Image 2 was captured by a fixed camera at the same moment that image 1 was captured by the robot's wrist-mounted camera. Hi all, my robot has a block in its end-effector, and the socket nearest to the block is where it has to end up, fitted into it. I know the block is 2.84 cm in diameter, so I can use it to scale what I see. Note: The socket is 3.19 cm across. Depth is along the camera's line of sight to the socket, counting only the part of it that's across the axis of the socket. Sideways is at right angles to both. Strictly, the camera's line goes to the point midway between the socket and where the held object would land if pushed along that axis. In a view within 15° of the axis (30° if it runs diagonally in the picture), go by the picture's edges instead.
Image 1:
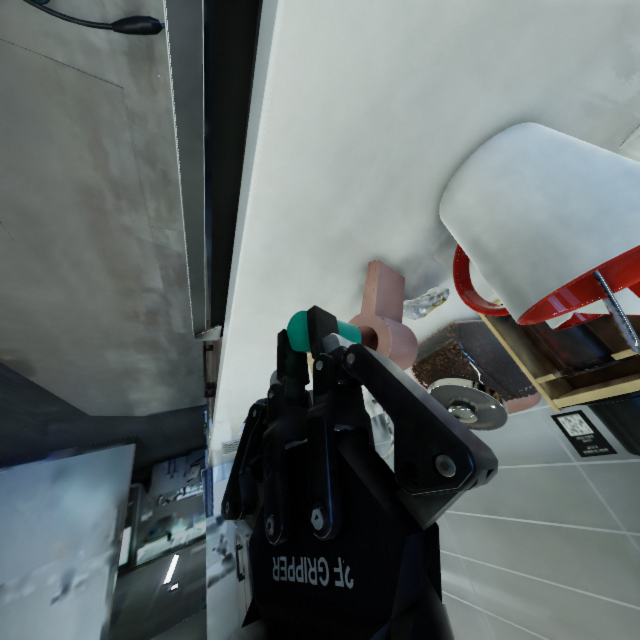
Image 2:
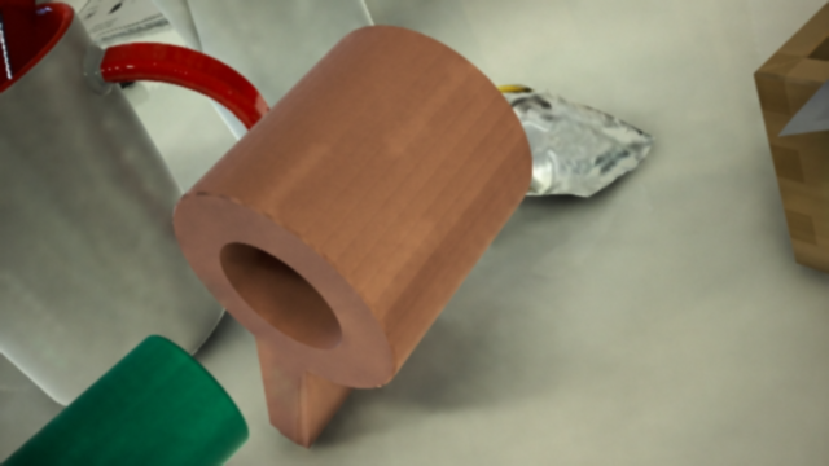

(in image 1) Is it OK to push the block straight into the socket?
No. Tilt the block's rear end 7° away from the camera, pivoting on its leading end. Then guide it straight in.
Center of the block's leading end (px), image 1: (347, 339)
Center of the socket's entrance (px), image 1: (363, 341)
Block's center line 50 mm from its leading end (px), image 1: (310, 332)
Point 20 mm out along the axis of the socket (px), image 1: (350, 339)
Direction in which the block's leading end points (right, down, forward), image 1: [0.62, 0.16, 0.76]
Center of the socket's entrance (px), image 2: (279, 297)
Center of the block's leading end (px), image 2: (200, 386)
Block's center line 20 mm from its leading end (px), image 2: (120, 460)
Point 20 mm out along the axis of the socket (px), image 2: (218, 369)
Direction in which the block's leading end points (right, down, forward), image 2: [0.63, -0.61, 0.48]
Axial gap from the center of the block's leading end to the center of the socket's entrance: 25 mm
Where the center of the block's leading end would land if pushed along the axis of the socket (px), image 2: (278, 296)
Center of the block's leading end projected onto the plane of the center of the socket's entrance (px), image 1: (363, 342)
